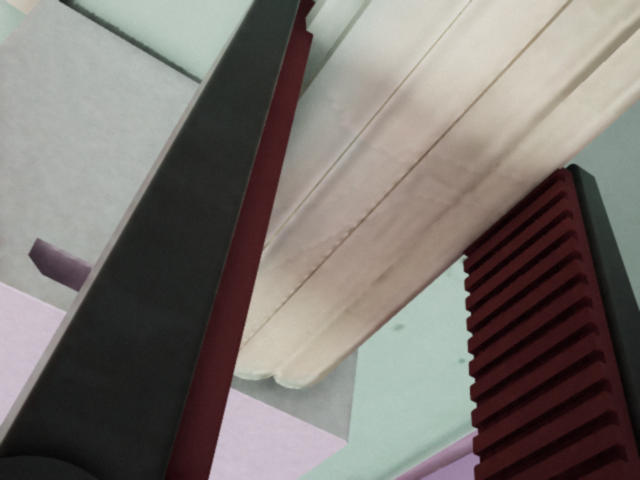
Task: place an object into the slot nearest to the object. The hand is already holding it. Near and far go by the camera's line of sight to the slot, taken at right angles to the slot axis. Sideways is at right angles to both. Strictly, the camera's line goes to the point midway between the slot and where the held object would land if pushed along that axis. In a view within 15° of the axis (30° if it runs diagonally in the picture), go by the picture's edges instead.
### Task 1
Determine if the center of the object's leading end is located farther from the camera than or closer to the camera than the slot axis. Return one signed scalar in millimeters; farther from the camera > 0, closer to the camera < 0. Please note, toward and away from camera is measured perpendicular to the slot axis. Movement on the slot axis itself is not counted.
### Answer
-4.4

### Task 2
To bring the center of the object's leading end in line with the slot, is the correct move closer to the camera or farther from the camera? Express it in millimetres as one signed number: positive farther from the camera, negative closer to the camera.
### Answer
+4.4

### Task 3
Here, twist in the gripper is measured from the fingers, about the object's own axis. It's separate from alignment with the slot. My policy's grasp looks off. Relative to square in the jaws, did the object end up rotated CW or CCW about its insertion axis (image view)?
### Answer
CCW

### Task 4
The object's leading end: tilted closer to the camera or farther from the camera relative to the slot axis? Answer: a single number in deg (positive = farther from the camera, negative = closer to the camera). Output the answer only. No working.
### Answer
-2

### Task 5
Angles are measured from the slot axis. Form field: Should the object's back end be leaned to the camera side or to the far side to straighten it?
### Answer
The back end should be leaned 2° to the camera side.

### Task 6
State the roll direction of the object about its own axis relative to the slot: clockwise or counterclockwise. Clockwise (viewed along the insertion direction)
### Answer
counterclockwise

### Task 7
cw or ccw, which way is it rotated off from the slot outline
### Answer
ccw
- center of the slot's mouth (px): (140, 304)
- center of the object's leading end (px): (210, 359)
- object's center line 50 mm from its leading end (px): (356, 199)
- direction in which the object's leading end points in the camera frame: [-0.54, 0.59, 0.60]

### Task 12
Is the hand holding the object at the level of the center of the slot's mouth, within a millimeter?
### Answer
no
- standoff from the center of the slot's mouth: 6.2 mm
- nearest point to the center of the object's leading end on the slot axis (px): (151, 288)
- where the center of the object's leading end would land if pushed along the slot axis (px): (197, 374)
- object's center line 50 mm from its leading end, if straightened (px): (355, 207)
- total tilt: 2 degrees
